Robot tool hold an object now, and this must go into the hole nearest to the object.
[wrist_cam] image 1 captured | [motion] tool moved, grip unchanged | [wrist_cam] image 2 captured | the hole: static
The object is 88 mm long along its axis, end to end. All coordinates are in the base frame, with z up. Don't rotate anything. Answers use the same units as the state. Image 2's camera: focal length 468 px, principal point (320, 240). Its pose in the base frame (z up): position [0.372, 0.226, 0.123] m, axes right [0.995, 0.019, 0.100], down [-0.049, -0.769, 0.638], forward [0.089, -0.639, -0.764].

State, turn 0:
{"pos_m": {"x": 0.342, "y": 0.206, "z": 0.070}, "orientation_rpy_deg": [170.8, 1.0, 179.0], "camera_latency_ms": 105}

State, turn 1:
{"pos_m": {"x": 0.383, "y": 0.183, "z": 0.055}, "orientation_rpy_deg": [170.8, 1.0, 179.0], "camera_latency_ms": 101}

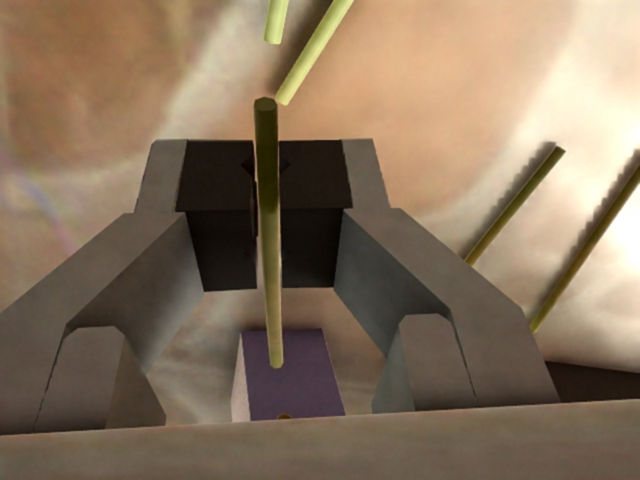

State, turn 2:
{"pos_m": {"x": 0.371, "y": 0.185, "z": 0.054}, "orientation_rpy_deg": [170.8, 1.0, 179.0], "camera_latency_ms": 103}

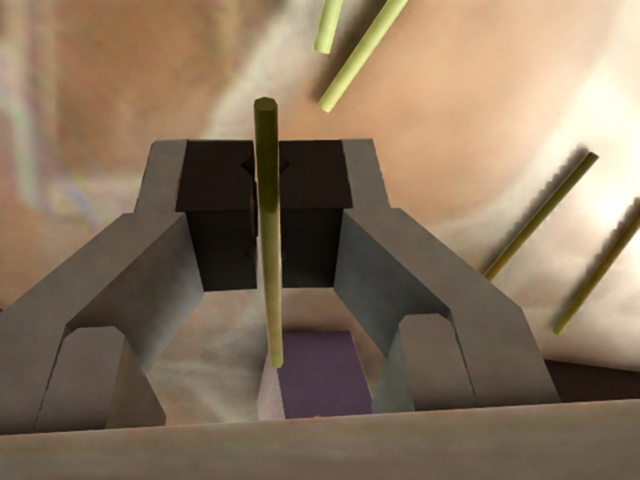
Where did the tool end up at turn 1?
{"x": 0.383, "y": 0.183, "z": 0.055}
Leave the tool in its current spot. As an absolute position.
{"x": 0.371, "y": 0.185, "z": 0.054}
